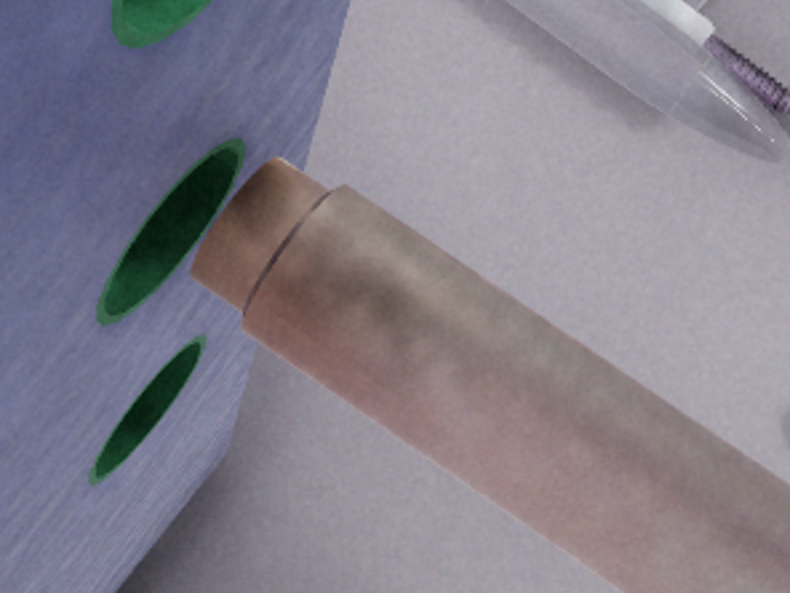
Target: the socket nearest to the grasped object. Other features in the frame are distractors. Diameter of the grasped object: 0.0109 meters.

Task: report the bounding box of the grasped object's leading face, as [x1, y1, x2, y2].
[189, 156, 281, 278]
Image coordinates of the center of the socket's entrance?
[174, 231]
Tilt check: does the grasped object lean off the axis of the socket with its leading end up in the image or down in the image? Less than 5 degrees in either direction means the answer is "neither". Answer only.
neither
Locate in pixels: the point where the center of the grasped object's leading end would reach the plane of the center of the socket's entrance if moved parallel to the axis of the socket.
[202, 192]
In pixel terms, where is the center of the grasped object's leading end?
[236, 217]
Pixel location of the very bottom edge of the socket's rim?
[109, 316]
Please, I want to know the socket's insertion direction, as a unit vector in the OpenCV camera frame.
[-0.83, -0.55, 0.08]
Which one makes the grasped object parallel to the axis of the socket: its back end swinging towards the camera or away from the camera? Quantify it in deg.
1 degree towards
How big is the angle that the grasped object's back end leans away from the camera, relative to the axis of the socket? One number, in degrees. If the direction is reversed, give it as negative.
1
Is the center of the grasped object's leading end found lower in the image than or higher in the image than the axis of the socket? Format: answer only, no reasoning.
higher
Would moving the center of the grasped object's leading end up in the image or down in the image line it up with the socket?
down
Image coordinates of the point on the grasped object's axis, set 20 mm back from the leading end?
[500, 397]
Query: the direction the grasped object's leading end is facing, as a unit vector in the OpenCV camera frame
[-0.83, -0.55, 0.06]
